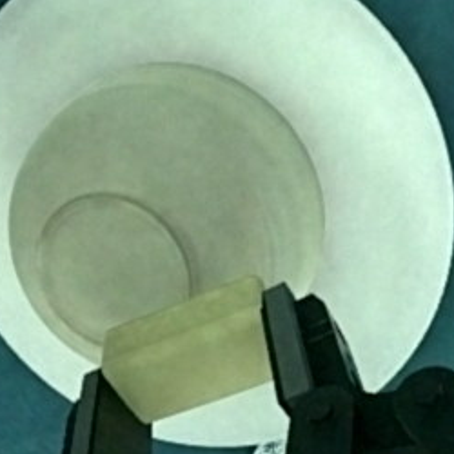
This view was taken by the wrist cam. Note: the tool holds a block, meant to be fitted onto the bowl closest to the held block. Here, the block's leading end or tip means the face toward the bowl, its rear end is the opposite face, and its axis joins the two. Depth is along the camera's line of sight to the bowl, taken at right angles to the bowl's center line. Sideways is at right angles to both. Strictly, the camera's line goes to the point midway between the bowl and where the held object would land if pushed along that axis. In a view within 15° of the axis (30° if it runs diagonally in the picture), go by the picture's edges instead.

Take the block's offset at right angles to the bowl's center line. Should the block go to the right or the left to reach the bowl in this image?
The left
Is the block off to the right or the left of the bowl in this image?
The right
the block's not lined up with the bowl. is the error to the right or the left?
to the right
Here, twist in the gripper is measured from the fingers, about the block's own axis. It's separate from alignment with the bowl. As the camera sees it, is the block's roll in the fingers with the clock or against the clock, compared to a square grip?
with the clock
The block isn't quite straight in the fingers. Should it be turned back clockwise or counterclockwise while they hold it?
It should be turned back counterclockwise, 5.8 degrees.
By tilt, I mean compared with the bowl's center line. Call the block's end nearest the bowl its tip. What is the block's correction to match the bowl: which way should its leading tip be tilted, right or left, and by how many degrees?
Right, 24.5 degrees
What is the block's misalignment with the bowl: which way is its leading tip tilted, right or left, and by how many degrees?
Left, 24.5 degrees
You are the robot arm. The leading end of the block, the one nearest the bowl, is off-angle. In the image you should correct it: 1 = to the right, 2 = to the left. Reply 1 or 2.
1
